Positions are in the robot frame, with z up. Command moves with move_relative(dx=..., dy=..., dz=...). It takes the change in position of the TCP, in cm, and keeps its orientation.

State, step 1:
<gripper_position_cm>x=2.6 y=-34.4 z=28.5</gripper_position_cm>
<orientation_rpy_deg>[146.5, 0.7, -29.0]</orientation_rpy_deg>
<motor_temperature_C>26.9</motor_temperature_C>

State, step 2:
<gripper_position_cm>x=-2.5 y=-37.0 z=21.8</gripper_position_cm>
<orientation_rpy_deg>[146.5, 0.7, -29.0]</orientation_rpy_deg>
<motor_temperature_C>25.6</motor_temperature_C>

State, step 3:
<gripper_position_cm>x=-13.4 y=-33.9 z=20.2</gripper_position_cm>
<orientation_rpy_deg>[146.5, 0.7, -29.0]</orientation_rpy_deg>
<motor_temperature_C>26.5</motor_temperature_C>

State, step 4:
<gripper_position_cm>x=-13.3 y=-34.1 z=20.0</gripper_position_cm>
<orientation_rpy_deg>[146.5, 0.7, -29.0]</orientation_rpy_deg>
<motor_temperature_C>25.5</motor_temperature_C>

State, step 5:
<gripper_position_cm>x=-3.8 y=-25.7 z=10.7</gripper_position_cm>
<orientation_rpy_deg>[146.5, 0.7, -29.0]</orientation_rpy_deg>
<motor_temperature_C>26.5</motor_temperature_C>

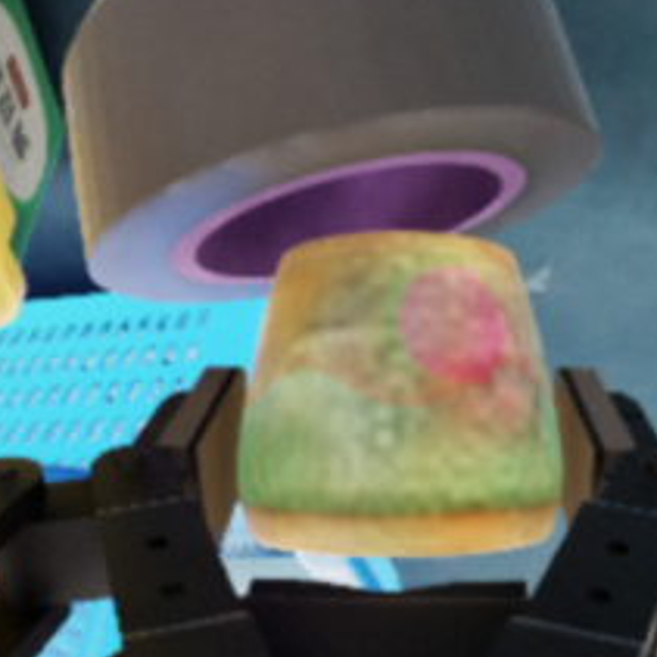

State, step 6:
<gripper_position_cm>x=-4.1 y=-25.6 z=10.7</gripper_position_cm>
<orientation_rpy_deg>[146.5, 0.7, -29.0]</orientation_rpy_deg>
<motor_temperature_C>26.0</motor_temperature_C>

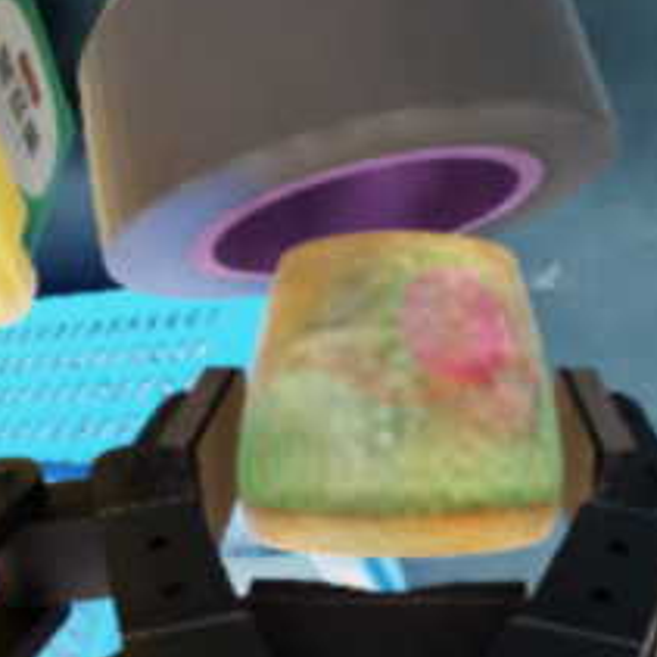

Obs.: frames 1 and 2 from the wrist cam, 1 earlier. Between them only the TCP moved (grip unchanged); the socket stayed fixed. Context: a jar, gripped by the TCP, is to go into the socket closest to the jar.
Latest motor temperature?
26.0 C

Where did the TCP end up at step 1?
x=2.6 y=-34.4 z=28.5

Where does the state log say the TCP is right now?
x=-4.1 y=-25.6 z=10.7
